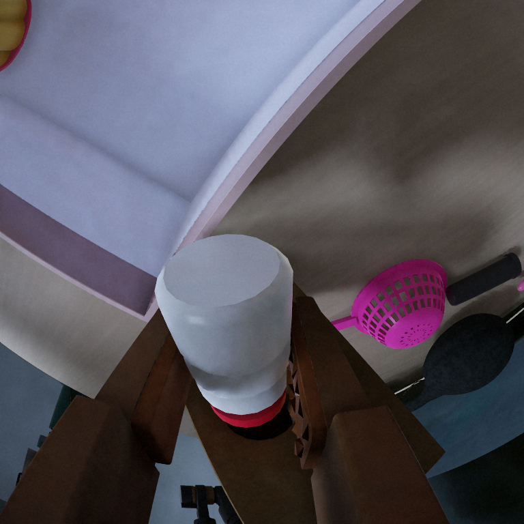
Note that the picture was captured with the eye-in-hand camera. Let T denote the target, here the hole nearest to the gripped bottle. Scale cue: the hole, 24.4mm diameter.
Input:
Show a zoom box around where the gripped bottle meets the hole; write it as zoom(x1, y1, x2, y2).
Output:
zoom(70, 180, 350, 460)
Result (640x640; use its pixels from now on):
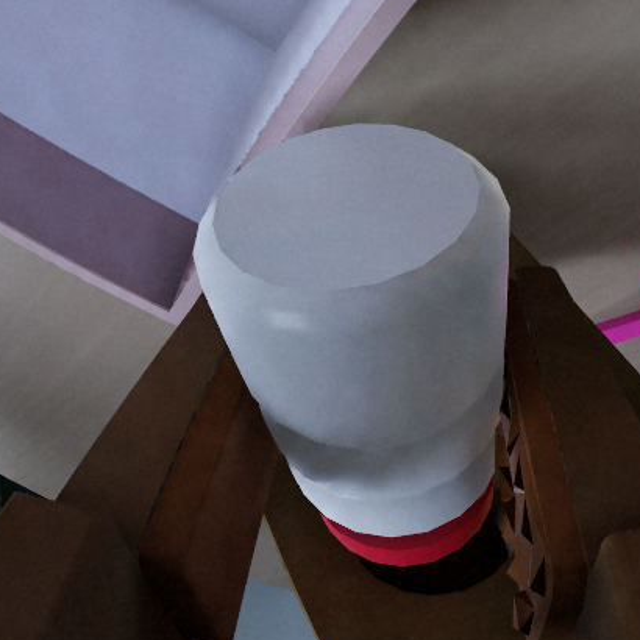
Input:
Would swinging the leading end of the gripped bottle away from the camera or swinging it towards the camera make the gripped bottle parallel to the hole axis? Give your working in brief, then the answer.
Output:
If it were straight, the gripped bottle would be seen about 23° from end-on
It's seen about 26° from end-on
Its back end leans 26 - 23 = 3° away from the camera, so its leading end points towards the camera
Answer: away
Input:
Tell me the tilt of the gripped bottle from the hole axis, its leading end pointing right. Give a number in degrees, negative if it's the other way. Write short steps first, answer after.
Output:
Leading end at (405, 488)
30 mm back along its center line: (370, 330)
If it were straight, that would be at (388, 342)
The difference has a component of 17.5 px left
At about 12.4 px/mm, that's 17.5 / 12.4 = 1.4 mm
Its back end leans asin(1.4 / 30) = 3° that way, so its leading end points right
Answer: 3
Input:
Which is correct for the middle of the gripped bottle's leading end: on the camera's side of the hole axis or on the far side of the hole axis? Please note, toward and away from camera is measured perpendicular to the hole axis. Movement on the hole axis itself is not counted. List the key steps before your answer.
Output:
Leading end at (405, 488), hole at (432, 509)
Gap along the axis ≈ 10.6 mm
Pushed straight in, it lands at (409, 517)
Its miss has a component of 6.1 px towards the camera
Scale that way ≈ 6.68 px/mm
Offset = 6.1 / 6.68 = 0.9 mm
Answer: camera's side
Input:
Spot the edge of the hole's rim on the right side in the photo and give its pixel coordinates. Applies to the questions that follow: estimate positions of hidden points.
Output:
(523, 500)
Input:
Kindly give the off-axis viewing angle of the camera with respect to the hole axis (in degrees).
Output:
21°
